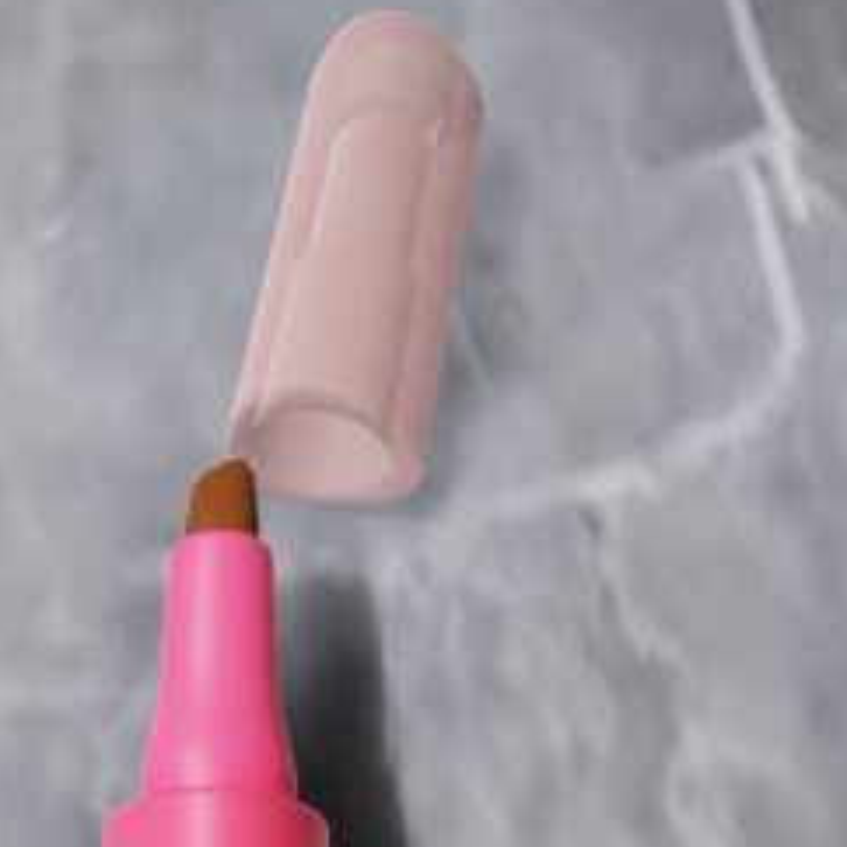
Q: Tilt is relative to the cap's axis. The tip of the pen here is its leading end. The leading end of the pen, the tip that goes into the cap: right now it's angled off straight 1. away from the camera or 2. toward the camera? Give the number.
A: 2
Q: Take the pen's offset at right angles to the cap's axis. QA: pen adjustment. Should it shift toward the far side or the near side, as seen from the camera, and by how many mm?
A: Far side, 9 mm
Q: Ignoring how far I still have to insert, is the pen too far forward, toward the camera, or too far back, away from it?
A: It's too far forward.
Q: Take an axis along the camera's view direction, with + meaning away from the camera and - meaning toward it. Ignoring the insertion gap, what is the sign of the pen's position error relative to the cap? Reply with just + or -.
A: -
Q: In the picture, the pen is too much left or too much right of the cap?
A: Too much left
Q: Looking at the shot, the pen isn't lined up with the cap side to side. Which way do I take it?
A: Right
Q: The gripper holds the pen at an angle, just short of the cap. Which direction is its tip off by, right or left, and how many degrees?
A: Left, 11 degrees
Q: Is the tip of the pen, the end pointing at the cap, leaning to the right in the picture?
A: No
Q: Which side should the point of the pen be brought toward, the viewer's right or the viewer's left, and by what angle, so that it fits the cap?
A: The viewer's right, 11°
